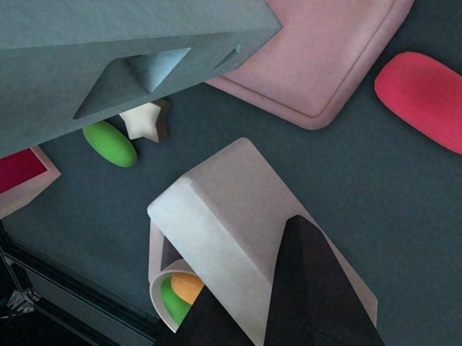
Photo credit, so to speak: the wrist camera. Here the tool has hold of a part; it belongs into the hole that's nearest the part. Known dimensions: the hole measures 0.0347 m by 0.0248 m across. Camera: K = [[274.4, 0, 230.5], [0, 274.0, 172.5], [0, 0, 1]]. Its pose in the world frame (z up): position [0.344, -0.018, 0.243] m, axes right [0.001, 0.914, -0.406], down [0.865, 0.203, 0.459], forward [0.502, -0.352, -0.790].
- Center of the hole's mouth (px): [136, 81]
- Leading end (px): [196, 168]
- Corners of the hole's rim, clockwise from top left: [111, 59], [193, 46], [150, 93], [68, 122]
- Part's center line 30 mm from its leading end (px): [257, 244]
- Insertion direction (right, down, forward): [-0.60, -0.79, -0.15]
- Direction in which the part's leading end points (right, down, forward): [-0.62, -0.78, -0.02]

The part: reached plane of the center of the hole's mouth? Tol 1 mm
No
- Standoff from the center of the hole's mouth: 30.3 mm
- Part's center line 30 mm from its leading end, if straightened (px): [254, 242]
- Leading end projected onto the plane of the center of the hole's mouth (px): [131, 85]

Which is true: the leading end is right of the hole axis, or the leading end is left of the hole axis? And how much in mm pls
Left, 2.0 mm

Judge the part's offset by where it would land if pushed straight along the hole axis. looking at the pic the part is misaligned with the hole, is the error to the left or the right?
to the left

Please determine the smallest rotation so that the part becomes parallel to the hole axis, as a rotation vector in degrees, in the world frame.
[-3, 4, -5]

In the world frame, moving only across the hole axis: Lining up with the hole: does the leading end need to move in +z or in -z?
-z

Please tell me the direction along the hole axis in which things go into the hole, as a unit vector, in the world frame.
[-0.75, -0.66, 0.00]

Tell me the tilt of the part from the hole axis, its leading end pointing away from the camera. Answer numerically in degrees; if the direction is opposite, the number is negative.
7.2

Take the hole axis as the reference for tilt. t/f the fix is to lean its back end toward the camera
false

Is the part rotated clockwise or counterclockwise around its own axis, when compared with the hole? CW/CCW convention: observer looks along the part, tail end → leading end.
Counterclockwise

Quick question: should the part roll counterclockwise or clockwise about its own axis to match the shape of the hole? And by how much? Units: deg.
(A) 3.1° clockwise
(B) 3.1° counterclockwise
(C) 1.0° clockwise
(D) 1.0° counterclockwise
A
